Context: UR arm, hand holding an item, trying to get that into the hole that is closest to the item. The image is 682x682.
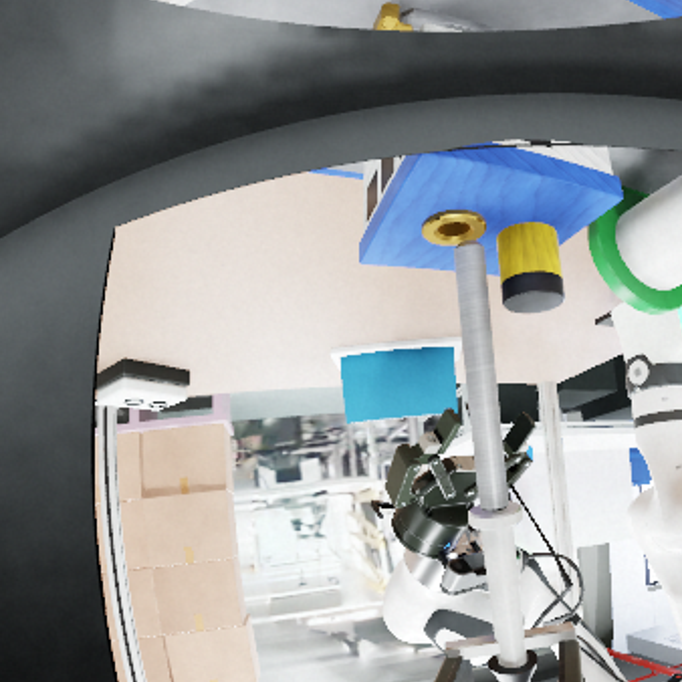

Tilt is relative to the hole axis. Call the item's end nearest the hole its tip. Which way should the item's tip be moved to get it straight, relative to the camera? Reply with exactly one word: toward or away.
away

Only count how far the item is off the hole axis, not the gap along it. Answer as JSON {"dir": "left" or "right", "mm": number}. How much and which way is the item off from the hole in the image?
{"dir": "right", "mm": 3.5}

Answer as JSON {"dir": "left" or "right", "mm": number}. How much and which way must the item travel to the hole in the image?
{"dir": "left", "mm": 3.5}
